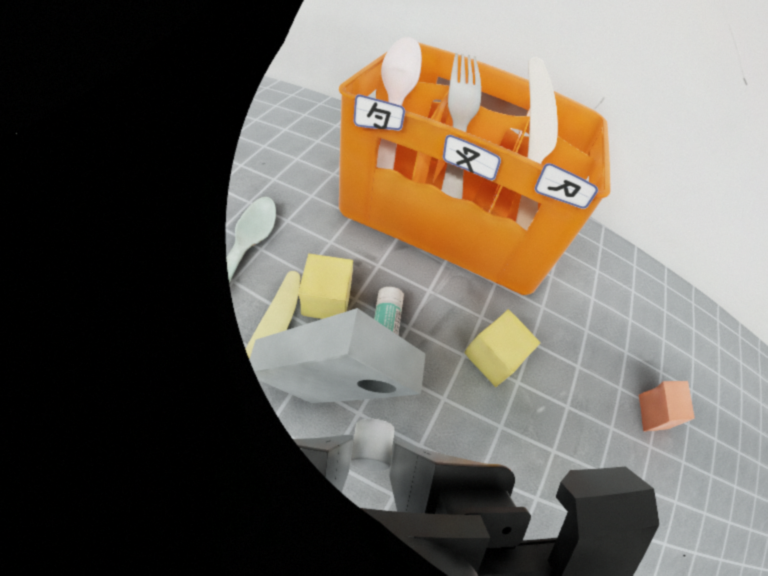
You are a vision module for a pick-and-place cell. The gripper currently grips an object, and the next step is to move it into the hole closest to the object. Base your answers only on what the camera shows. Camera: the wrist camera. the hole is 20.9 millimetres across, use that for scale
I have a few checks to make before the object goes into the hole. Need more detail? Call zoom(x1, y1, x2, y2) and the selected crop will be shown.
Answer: zoom(290, 330, 440, 480)
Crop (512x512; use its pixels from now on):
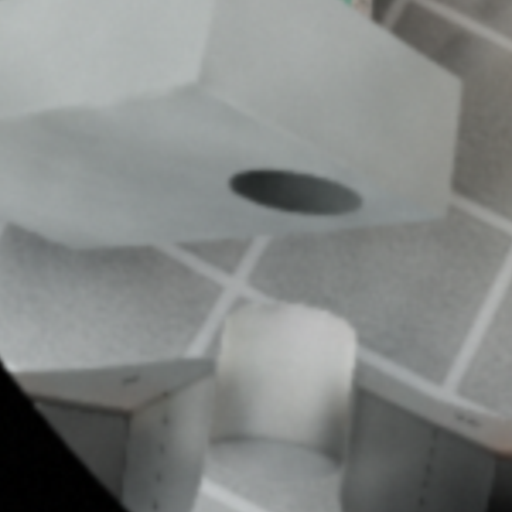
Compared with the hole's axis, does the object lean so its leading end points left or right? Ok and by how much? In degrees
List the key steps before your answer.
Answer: Leading end at (290, 330)
20 mm back along its center line: (272, 454)
If it were straight, that would be at (269, 461)
The difference has a component of 2.3 px right
At about 7.05 px/mm, that's 2.3 / 7.05 = 0.3 mm
Its rear end leans asin(0.3 / 20) = 1° that way, so its leading end points left
=> Left, 1°
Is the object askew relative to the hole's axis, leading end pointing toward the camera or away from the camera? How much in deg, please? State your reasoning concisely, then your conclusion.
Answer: If it were straight, the object would be seen about 79° from end-on
It's seen about 65° from end-on
Its rear end leans 79 - 65 = 14° toward the camera, so its leading end points away from the camera
=> Away, 14°
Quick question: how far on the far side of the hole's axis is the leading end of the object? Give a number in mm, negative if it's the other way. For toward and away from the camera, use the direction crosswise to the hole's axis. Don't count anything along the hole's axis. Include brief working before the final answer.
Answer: Leading end at (290, 330), hole at (295, 193)
Gap along the axis ≈ 21.6 mm
Pushed straight in, it lands at (312, 196)
Its miss has a component of 0.0 px away from the camera
Scale that way ≈ 1.92 px/mm
Offset = 0.0 / 1.92 = 0.0 mm
=> 0.0
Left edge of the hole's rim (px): (228, 182)
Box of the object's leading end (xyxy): [226, 302, 356, 357]
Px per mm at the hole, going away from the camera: 1.9
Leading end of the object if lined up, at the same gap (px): (272, 327)
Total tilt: 13°
